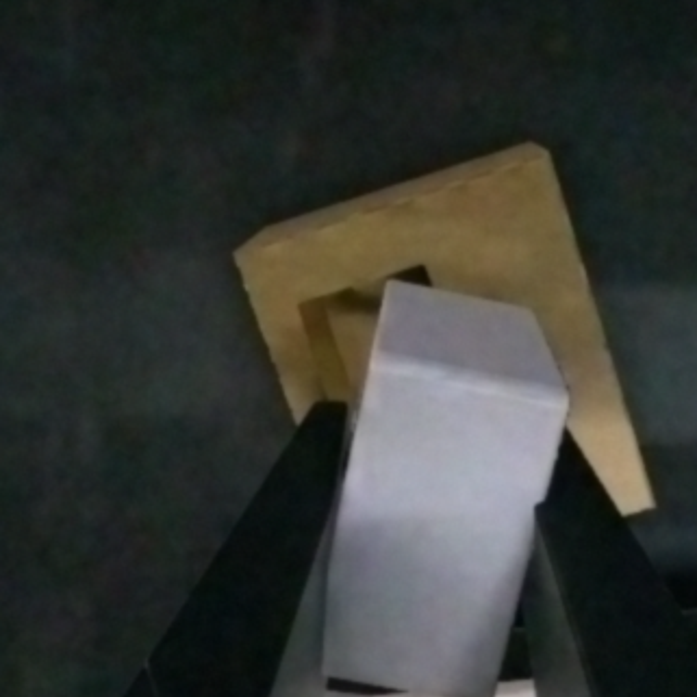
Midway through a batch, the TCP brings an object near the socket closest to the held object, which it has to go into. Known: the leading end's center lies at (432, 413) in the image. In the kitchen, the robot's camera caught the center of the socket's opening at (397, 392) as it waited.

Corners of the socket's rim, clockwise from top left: (293, 304), (426, 262), (498, 476), (370, 514)
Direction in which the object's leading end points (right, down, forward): [-0.01, -0.17, 0.99]
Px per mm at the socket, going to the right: 6.3
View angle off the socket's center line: 22°
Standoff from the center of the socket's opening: 15 mm
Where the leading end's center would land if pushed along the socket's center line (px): (432, 375)
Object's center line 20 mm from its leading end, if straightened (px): (430, 485)
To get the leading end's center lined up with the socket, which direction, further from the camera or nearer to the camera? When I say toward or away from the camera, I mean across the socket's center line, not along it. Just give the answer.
Further
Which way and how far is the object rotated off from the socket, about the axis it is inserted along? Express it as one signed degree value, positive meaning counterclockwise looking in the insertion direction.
-30°
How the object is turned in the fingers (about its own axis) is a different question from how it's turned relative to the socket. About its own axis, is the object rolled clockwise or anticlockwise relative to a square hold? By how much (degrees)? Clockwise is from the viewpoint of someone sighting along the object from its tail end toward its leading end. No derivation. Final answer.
12° clockwise
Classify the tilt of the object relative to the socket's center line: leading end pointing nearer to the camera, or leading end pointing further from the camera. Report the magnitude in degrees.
1° nearer
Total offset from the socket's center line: 6 mm
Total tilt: 1°
